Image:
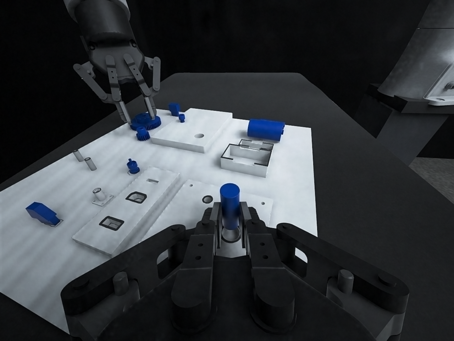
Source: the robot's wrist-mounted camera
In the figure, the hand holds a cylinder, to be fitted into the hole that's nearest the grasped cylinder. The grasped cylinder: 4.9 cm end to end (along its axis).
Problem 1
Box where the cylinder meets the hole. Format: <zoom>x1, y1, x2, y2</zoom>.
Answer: <zoom>170, 160, 270, 260</zoom>
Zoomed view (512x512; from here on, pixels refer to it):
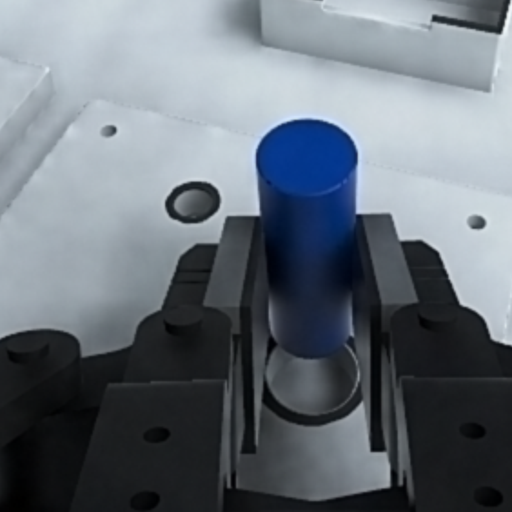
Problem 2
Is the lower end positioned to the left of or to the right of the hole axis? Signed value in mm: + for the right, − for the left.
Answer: -0.2
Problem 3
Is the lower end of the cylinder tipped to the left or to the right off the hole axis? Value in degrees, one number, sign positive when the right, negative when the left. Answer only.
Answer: 1
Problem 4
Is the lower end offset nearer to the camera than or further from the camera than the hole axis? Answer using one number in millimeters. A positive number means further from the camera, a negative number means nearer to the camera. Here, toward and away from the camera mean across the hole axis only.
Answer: 8.9
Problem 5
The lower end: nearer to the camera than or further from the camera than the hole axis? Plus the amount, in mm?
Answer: Further, 8.9 mm
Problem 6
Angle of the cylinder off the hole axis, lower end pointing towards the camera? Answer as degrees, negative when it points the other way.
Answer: -3
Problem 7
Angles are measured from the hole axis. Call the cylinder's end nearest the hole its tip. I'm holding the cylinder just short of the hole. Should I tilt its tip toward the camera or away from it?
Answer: Toward the camera.
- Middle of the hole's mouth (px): (312, 371)
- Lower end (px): (311, 322)
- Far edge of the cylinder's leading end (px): (311, 286)
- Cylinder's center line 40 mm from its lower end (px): (307, 191)
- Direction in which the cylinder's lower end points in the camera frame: [0.03, 0.74, 0.68]
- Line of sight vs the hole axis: 31 degrees
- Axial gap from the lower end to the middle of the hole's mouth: 2.6 mm
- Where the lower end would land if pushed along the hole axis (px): (311, 330)
